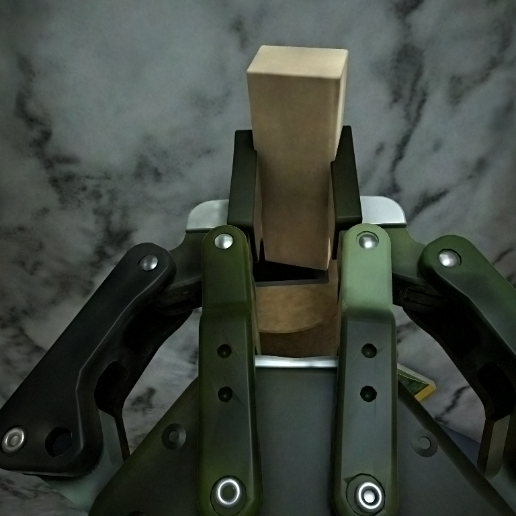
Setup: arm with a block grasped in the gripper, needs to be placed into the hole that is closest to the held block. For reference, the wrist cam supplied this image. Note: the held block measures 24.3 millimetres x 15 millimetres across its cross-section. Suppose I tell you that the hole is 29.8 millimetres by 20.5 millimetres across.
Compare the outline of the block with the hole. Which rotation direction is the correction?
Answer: Counterclockwise
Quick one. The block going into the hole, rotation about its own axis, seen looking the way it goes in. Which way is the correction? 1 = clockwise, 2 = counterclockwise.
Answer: 2
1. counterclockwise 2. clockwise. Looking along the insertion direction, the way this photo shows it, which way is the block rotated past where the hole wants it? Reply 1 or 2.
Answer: 2
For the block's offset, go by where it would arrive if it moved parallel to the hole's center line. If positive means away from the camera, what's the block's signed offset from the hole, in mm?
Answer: +1.3 mm
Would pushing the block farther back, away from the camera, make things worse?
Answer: Yes
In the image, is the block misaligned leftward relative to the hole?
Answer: No
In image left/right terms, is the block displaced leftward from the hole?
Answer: No
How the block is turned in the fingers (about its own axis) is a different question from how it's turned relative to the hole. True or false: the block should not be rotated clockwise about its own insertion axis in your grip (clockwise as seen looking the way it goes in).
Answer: True
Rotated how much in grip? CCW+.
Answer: -13°
